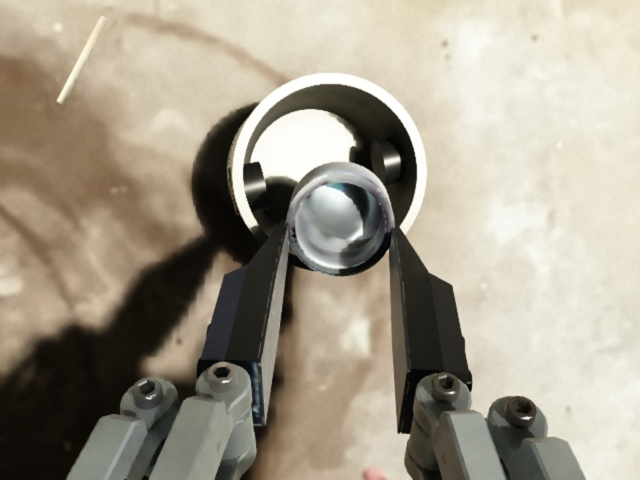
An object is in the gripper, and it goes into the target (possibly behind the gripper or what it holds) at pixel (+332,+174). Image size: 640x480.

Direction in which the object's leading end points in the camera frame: [0.05, -0.35, 0.93]
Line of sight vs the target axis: 12 deg
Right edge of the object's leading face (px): (390, 212)
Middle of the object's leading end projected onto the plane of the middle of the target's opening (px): (333, 207)
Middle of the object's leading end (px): (339, 209)
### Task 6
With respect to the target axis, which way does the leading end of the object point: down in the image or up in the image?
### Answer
Up
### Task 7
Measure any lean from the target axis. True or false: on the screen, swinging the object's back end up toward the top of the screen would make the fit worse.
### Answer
False
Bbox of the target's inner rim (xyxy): [242, 83, 417, 262]
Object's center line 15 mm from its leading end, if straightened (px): (351, 213)
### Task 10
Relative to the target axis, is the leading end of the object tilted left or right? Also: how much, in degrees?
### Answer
Right, 13 deg
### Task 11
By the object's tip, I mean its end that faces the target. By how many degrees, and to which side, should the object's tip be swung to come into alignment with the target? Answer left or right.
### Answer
13 degrees, left
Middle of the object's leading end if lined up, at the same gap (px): (338, 175)
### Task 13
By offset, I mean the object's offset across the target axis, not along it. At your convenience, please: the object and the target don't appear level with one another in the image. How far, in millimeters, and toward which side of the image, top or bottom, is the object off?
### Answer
Toward the bottom, 10 mm
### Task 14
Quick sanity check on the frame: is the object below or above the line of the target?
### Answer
Below
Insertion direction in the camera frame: [-0.19, -0.12, 0.97]
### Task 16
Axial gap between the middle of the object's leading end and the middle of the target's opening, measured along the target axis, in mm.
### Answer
Hard to tell when looking along the axis: probably 0 to 19 mm. A side view would settle it.
